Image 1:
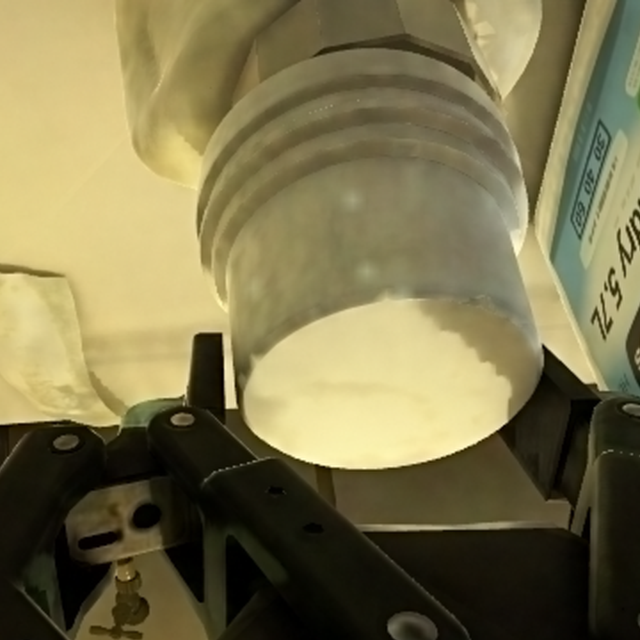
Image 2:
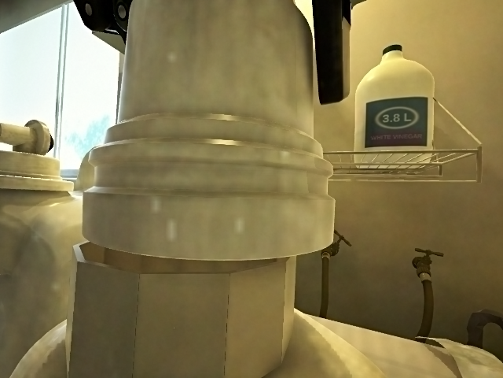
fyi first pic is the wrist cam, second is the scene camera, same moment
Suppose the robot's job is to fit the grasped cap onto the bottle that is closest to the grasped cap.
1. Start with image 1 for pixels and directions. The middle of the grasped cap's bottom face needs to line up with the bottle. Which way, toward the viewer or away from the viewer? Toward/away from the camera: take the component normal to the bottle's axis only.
Toward

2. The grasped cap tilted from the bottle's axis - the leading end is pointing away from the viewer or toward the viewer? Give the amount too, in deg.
0 deg

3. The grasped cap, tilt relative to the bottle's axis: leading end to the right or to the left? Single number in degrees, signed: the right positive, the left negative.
1
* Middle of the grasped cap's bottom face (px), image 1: [349, 189]
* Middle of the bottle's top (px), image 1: [367, 166]
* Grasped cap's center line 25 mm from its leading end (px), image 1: [362, 260]
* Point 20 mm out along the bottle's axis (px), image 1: [380, 221]
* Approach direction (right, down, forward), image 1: [-0.02, -0.80, 0.60]
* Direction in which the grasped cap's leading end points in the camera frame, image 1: [-0.01, -0.80, 0.60]
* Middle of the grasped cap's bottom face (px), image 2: [215, 231]
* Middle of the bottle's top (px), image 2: [196, 241]
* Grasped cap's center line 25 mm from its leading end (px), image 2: [219, 157]
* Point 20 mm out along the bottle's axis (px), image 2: [199, 180]
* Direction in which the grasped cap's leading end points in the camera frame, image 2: [-0.05, 1.00, -0.03]
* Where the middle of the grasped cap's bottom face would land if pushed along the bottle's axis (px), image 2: [214, 240]
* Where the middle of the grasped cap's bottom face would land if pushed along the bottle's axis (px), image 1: [348, 181]

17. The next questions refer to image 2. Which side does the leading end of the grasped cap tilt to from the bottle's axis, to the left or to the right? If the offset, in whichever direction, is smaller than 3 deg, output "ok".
ok
